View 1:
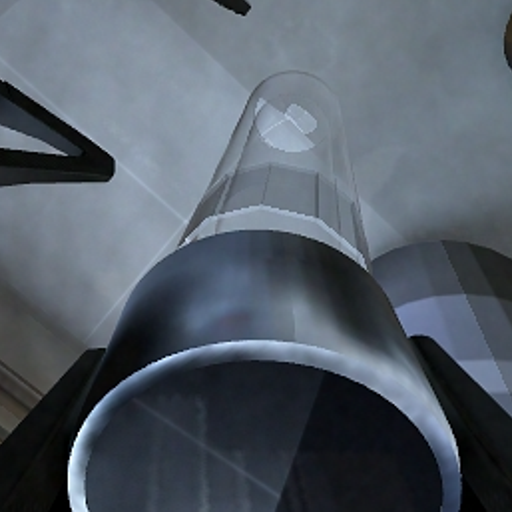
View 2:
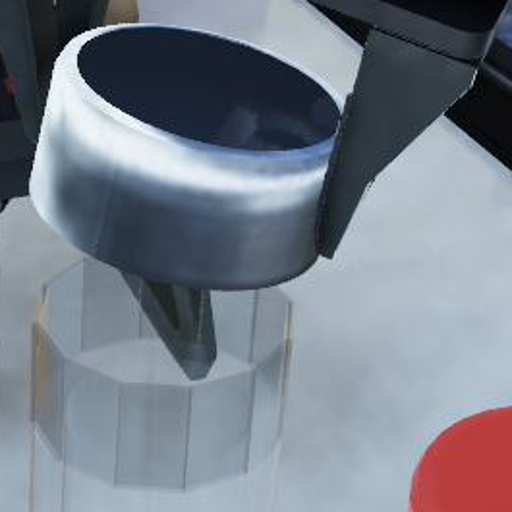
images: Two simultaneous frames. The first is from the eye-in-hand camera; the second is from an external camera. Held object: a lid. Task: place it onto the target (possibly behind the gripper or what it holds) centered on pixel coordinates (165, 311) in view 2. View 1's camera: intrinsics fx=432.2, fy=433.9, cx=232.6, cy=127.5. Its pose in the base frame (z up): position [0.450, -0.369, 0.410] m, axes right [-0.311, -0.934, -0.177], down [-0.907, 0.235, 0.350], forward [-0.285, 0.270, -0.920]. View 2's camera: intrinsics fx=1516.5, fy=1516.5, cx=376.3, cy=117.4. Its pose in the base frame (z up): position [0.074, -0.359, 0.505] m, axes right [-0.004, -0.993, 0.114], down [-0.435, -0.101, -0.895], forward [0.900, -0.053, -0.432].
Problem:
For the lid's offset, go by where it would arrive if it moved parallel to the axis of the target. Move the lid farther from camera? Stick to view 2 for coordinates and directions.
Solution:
No
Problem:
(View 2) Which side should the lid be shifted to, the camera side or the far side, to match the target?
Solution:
The camera side, 4.1 mm.
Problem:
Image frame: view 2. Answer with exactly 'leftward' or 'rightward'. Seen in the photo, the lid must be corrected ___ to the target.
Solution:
leftward
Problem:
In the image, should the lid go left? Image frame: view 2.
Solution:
Yes
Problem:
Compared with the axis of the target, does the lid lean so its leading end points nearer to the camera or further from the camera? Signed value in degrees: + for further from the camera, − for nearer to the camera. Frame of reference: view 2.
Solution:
-1
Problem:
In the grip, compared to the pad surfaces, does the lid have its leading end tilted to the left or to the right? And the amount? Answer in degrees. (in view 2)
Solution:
Right, 1°
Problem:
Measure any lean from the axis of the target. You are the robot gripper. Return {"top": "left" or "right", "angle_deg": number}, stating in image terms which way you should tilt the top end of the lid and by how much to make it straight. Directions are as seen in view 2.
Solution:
{"top": "left", "angle_deg": 9}
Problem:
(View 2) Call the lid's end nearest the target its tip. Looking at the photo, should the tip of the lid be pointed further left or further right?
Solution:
It should be pointed further right.
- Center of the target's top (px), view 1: (268, 296)
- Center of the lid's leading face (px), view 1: (257, 357)
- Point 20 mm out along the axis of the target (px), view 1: (260, 354)
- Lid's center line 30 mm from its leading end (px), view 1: (260, 499)
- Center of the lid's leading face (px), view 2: (179, 208)
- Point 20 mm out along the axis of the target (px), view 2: (170, 236)
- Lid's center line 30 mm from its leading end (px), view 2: (210, 89)
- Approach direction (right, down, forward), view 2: [-0.11, 0.89, 0.43]
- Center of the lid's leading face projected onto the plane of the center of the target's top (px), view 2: (172, 302)
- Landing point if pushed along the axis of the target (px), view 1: (268, 284)
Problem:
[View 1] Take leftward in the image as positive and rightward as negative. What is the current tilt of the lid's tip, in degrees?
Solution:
8°
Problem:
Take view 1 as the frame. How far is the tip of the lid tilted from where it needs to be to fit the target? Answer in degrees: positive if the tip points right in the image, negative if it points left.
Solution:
-8°
